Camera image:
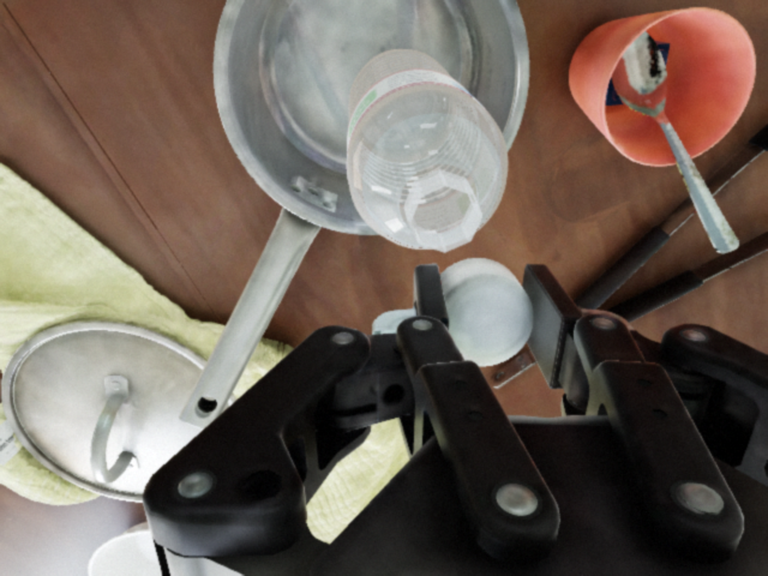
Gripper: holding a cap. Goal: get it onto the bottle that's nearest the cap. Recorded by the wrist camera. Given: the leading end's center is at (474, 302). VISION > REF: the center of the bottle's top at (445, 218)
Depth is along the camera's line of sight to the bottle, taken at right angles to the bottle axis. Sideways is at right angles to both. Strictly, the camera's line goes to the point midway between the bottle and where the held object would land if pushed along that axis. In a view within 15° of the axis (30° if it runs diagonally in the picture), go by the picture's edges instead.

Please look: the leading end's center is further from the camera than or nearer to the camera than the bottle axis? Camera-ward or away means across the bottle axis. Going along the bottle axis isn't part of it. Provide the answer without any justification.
Further

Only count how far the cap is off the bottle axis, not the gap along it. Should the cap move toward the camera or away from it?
toward

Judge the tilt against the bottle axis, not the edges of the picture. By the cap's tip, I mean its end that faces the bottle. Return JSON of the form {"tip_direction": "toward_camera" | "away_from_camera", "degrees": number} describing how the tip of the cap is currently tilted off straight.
{"tip_direction": "away_from_camera", "degrees": 10.5}

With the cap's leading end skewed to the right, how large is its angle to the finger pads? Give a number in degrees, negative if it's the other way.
0.1
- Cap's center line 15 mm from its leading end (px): (483, 320)
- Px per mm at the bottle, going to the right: 3.1
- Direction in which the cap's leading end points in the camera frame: [-0.01, -0.33, 0.95]
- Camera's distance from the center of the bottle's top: 18.1 cm
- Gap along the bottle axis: 17 mm
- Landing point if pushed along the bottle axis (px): (465, 277)
